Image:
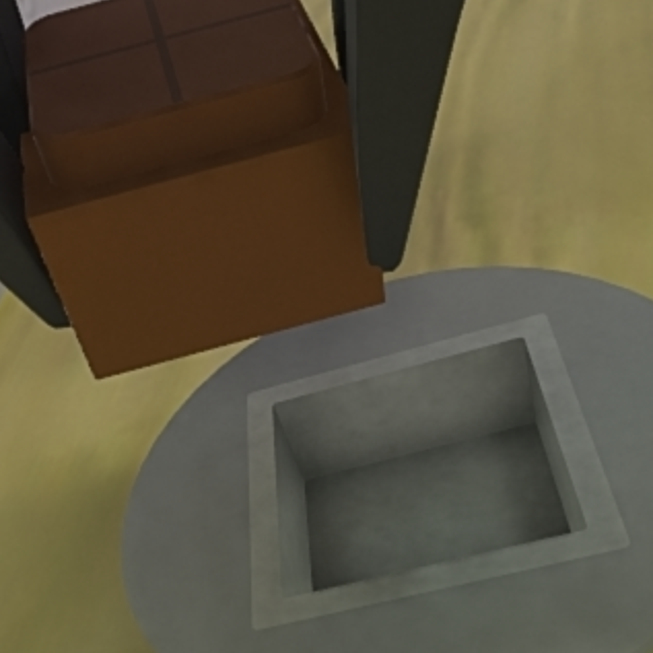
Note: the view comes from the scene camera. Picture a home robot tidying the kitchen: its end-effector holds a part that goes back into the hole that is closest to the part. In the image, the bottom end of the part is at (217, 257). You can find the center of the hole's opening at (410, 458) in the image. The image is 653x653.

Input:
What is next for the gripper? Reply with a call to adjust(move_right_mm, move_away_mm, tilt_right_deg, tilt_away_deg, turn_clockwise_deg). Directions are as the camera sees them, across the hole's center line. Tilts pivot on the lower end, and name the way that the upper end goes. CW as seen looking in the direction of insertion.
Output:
adjust(13.2, -20.5, -7, 4, 9)
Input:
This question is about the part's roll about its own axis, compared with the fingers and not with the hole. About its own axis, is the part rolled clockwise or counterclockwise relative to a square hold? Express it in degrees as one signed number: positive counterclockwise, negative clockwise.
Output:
9
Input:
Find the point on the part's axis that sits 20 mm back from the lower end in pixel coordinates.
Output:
(172, 84)
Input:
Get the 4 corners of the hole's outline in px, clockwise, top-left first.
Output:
(272, 403), (523, 336), (588, 529), (281, 599)
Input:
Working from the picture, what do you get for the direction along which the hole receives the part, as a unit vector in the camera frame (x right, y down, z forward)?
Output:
[0.29, 0.61, 0.74]
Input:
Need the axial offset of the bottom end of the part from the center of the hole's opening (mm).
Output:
21.0 mm
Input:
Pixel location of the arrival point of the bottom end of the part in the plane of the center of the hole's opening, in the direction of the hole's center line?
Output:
(273, 393)
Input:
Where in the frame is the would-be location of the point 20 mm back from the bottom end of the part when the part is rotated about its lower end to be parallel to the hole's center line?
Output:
(147, 86)
